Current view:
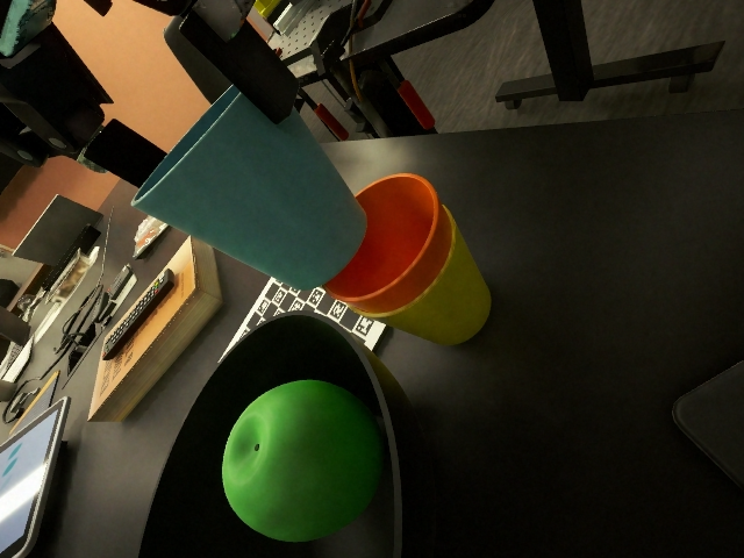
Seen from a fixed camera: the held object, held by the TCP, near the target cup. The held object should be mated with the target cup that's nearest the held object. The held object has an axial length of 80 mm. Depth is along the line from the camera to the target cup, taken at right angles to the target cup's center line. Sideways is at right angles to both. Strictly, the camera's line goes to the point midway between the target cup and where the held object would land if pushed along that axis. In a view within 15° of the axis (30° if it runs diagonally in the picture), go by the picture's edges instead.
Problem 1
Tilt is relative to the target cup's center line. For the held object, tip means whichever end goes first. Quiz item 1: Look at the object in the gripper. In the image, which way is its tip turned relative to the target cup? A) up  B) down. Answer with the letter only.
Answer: B

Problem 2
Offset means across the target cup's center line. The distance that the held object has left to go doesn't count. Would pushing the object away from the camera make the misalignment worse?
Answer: Yes

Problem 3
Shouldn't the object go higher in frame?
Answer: Yes

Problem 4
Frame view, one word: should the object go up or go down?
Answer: up

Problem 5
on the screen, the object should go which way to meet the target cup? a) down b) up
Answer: b

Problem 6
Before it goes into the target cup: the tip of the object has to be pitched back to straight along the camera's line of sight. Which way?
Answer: Away from the lens

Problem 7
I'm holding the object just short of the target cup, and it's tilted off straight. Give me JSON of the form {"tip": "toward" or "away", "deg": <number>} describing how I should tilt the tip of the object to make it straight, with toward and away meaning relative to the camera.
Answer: {"tip": "away", "deg": 4.4}
